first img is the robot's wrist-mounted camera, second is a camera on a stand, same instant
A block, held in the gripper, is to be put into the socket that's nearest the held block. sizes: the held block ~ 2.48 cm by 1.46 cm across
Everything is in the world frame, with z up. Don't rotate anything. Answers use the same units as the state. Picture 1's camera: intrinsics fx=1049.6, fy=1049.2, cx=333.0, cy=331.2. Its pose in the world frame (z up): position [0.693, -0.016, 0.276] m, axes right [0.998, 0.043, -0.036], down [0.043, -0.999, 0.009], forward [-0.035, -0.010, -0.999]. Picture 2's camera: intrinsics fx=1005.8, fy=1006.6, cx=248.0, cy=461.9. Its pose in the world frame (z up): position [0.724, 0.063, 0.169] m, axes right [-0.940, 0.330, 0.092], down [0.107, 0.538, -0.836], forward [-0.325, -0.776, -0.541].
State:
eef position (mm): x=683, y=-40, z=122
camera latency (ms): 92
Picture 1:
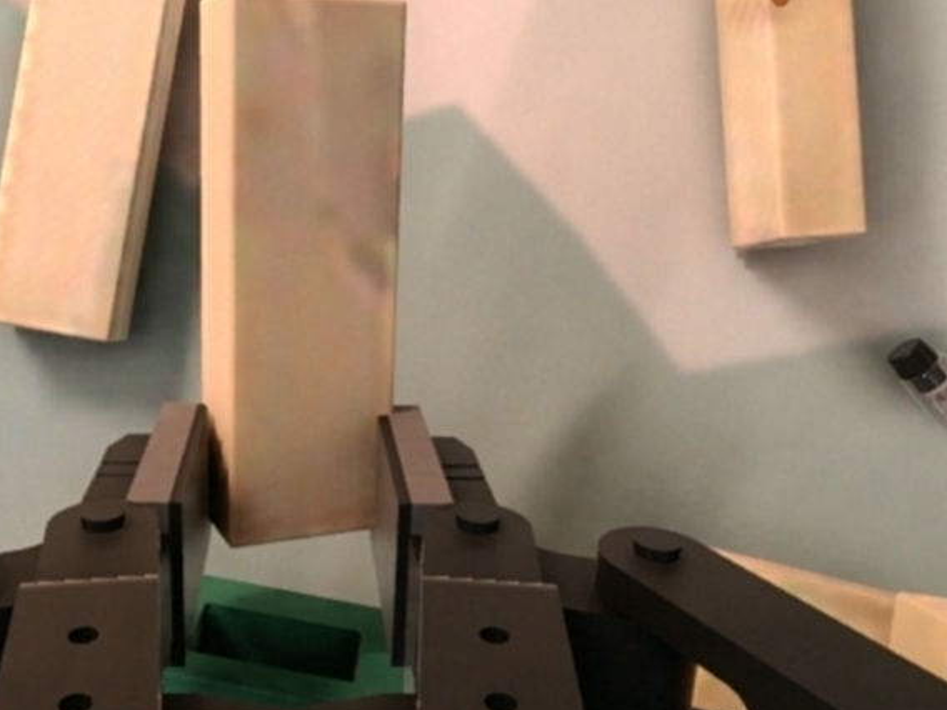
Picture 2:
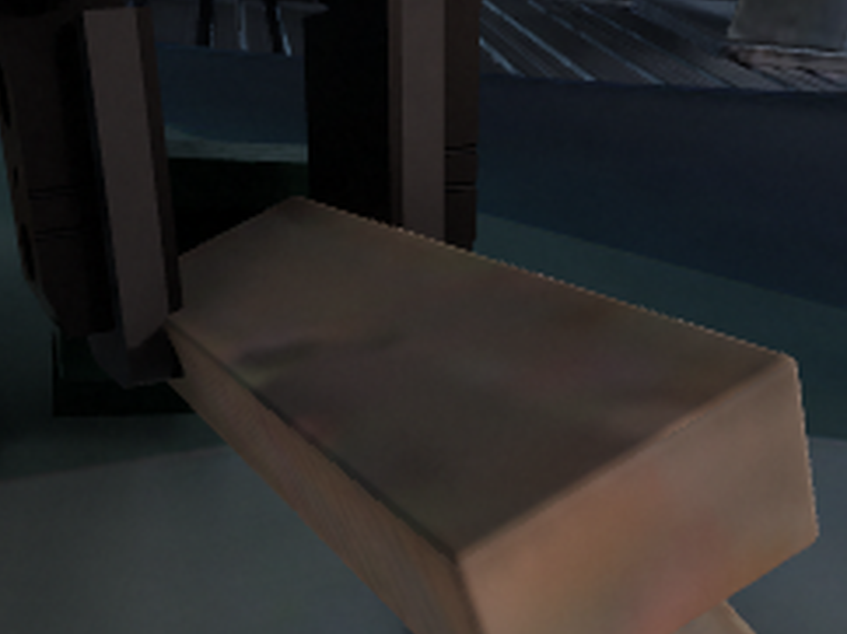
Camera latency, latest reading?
92 ms

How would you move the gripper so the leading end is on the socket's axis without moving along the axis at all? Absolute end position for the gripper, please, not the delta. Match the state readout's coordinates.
x=683, y=-40, z=122
